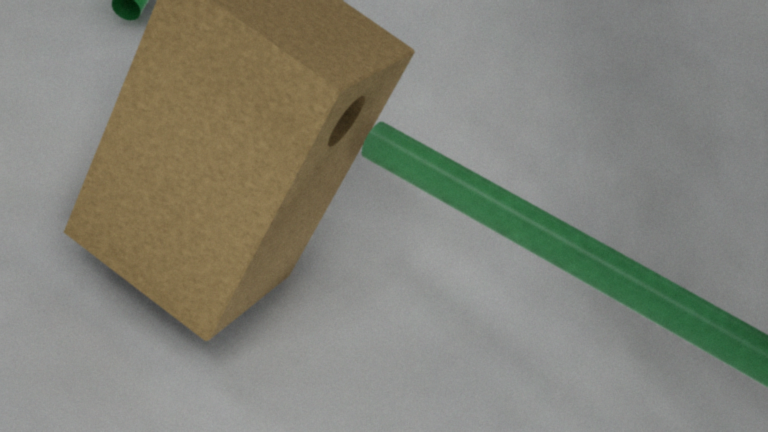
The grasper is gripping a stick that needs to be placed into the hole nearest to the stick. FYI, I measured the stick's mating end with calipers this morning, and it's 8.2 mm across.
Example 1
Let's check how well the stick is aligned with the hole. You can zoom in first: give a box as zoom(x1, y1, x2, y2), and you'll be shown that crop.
zoom(270, 40, 500, 270)
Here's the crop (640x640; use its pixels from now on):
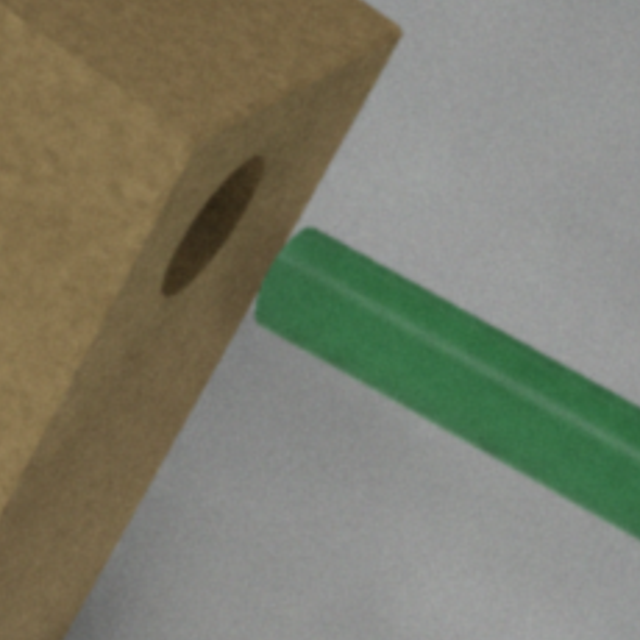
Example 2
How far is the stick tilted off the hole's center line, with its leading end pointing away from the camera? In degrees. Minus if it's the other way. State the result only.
9
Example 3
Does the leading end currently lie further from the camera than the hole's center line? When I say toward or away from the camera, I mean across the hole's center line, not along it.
yes
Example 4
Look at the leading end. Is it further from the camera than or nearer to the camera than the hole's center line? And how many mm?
further, 2.8 mm
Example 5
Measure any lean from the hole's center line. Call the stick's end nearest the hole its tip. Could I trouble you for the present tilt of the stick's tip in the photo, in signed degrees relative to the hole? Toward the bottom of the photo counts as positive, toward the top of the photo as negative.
+5°
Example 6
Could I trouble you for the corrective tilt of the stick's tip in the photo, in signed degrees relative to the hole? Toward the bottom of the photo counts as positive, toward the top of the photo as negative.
-5°
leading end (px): (287,276)
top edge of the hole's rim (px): (262,156)
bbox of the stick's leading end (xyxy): [254, 226, 319, 326]
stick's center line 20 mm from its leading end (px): (524,413)
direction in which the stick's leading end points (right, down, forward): [-0.82, -0.49, 0.30]
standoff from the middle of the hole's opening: 5.8 mm
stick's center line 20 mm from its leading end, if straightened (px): (516,439)
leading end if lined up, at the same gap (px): (279,273)
